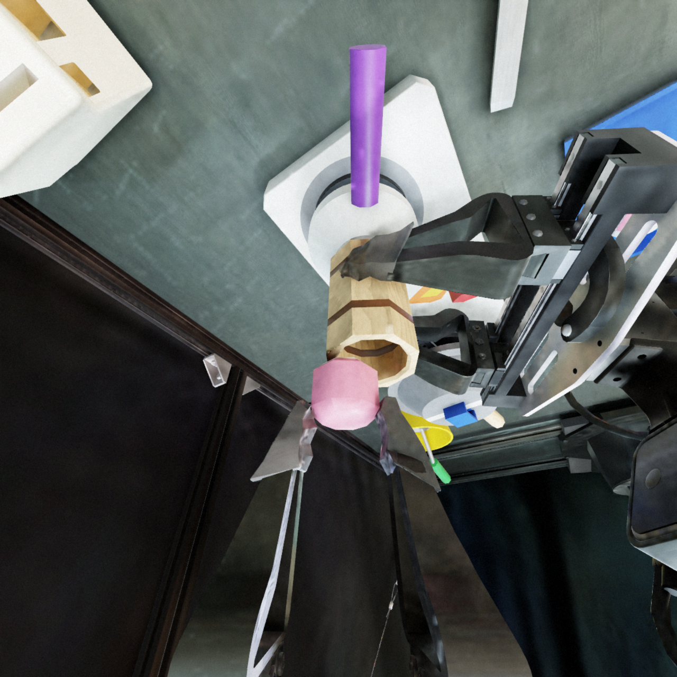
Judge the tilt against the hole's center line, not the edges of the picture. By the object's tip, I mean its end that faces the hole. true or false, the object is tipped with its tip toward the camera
true

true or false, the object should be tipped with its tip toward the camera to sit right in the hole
false

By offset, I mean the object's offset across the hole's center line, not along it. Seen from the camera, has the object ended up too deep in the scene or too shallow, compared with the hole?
Too shallow

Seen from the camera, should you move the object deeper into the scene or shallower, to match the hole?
Deeper

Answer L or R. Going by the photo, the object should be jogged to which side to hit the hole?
R

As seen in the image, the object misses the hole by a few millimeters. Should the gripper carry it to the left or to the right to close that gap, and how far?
To the right, 12.3 mm

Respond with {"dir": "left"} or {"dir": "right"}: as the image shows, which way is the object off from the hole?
{"dir": "left"}
